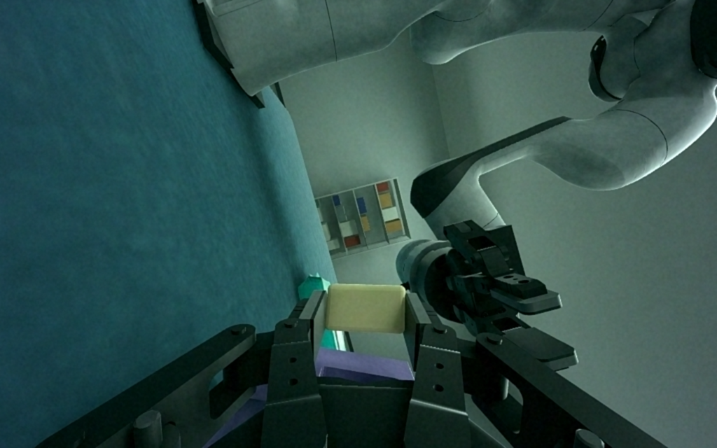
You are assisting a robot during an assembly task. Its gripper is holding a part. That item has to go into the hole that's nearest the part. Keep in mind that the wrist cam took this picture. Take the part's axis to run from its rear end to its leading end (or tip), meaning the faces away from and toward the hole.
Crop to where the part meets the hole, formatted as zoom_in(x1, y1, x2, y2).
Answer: zoom_in(260, 258, 450, 448)
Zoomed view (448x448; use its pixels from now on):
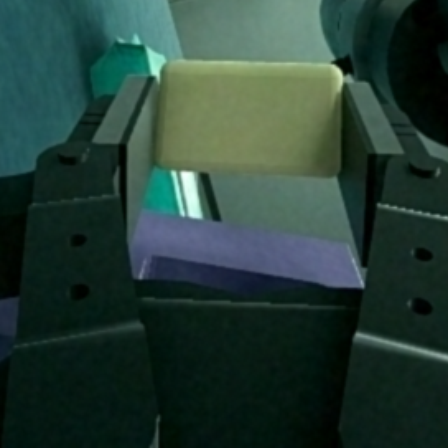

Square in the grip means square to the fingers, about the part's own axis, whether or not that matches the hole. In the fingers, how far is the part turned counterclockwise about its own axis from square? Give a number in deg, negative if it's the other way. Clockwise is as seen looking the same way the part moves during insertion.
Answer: -6.2

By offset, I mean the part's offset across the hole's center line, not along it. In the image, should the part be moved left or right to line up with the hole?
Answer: Right

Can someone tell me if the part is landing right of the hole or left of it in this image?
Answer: It's landing left of it.

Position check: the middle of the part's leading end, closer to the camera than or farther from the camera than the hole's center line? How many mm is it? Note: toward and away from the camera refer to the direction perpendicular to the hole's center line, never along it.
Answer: closer, 0.3 mm

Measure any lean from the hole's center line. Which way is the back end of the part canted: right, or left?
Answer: It's canted left.

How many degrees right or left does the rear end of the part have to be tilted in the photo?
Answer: 8.9° right.

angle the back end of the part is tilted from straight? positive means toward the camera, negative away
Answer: -9.0°

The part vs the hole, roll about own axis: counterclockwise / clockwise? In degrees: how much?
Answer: clockwise, 7.9 deg

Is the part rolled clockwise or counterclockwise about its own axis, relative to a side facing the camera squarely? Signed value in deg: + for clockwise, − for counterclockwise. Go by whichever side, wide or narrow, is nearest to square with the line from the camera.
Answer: 5.6

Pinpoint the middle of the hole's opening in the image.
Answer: [237, 288]

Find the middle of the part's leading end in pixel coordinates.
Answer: [247, 170]

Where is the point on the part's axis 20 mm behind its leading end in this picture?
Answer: [248, 81]

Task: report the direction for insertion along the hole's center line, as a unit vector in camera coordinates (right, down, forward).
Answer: [-0.16, 0.99, -0.04]

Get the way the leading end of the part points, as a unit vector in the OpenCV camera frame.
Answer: [-0.02, 0.98, -0.21]

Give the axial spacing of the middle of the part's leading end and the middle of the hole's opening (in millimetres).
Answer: 26.8 mm

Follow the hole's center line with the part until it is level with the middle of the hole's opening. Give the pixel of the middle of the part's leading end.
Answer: [228, 286]

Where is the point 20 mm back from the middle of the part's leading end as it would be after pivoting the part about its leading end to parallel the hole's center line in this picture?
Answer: [260, 84]

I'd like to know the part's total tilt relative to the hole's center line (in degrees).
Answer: 12.6 deg
